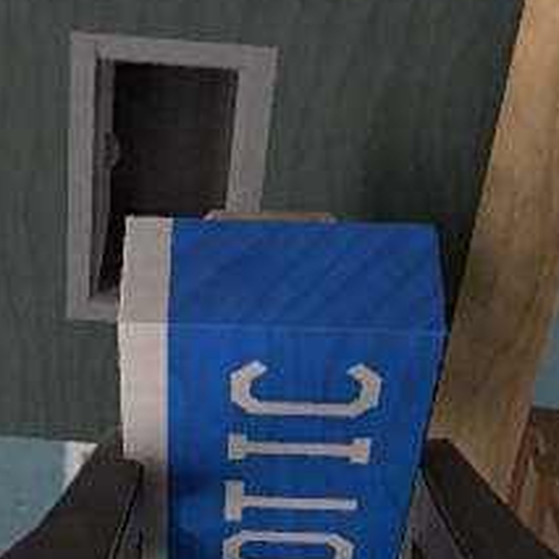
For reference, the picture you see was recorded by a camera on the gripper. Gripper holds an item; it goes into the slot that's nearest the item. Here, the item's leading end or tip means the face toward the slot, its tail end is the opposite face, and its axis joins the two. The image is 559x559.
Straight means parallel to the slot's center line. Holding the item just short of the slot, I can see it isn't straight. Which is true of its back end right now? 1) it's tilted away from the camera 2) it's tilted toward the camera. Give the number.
1
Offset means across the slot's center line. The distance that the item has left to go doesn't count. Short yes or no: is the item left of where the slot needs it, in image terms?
No
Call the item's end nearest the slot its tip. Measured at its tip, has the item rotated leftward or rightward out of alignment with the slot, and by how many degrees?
Leftward, 2°
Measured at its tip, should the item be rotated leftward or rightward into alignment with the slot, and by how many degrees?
Rightward, 2°
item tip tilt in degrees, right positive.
-2
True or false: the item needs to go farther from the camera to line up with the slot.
False
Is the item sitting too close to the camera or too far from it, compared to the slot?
Too far
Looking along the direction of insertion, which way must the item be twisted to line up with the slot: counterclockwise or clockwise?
clockwise
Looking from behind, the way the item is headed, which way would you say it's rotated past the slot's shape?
Counterclockwise.
